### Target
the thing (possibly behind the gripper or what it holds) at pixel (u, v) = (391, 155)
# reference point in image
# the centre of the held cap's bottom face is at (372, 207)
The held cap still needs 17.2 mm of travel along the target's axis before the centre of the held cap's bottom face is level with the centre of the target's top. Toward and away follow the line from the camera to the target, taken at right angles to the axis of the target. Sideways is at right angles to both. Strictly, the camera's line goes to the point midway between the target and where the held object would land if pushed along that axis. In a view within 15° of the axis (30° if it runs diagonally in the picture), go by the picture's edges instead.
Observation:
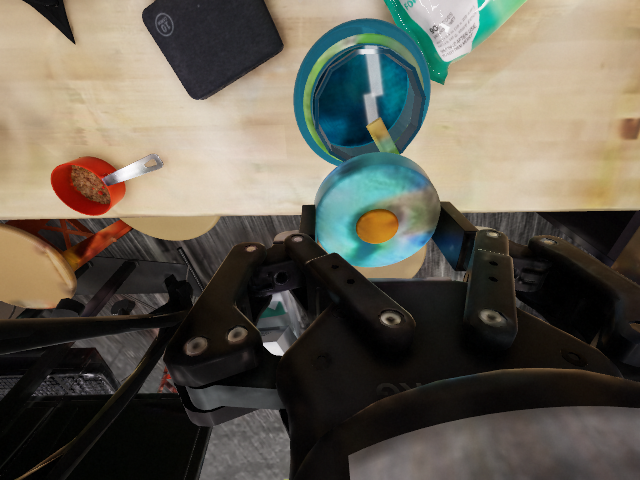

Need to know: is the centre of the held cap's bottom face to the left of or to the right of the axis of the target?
Left

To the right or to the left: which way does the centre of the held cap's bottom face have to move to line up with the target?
Right

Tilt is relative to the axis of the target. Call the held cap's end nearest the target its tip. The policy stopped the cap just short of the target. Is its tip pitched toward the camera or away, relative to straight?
Its tip is pitched toward the camera.

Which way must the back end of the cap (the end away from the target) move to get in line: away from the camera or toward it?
Toward it

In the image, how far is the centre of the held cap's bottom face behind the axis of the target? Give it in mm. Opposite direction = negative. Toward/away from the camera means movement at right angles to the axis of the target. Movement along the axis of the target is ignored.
+16.6

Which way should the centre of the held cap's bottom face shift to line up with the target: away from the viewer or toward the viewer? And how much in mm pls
16.6 mm toward
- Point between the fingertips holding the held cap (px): (372, 215)
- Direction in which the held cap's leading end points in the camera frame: [-0.01, -0.63, 0.78]
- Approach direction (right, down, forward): [0.00, -0.55, 0.83]
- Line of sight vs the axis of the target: 22°
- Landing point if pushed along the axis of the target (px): (368, 195)
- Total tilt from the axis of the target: 6°
